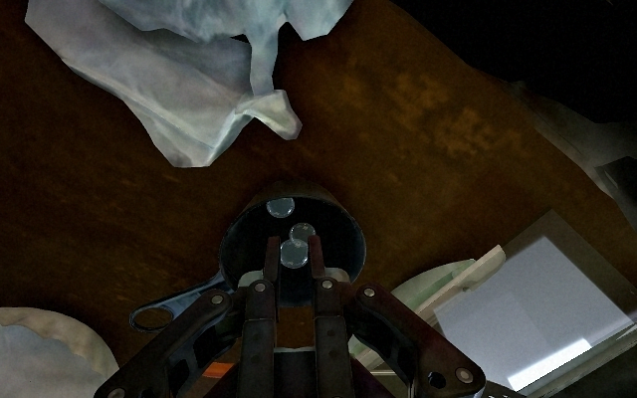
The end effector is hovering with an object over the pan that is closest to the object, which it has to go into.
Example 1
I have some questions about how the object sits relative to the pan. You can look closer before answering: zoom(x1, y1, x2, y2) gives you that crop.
zoom(160, 100, 400, 340)
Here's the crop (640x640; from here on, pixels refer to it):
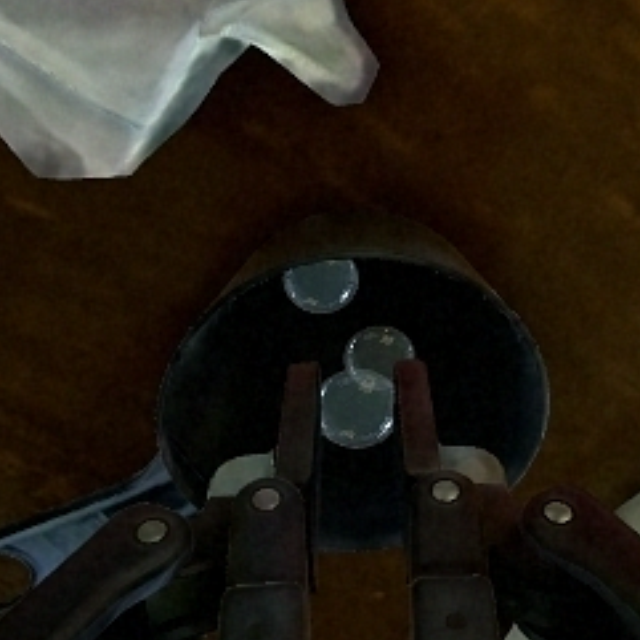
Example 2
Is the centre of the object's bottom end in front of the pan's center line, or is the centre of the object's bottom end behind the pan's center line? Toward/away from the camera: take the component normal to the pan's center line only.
In front
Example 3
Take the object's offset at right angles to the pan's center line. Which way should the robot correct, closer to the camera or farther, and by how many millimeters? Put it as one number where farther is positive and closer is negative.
+10.1 mm
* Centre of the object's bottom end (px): (357, 399)
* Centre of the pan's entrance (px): (354, 418)
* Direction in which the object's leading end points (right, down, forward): [-0.07, -0.46, 0.88]
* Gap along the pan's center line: 6.0 mm
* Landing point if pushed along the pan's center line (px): (357, 382)
